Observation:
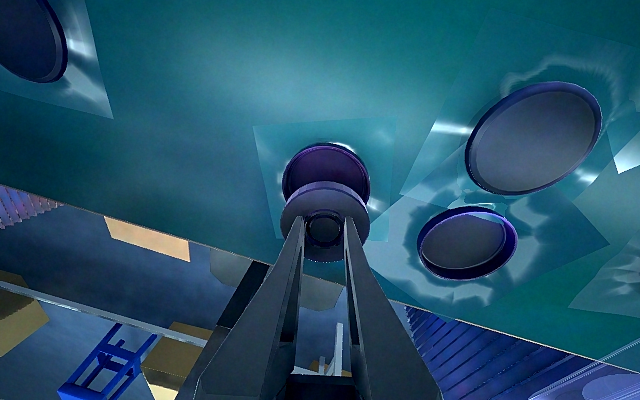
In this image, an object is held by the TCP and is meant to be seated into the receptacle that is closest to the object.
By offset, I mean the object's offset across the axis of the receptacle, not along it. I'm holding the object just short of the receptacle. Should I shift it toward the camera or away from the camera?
I should shift it toward the camera.

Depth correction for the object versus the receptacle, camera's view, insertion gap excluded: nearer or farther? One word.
nearer

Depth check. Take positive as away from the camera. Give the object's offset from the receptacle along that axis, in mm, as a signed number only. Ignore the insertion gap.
+13.2

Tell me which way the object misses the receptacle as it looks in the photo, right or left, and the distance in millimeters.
Right, 4.4 millimeters

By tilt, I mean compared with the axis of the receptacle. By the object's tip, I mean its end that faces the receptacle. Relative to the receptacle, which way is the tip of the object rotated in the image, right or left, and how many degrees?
Left, 5 degrees

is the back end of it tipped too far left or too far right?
right
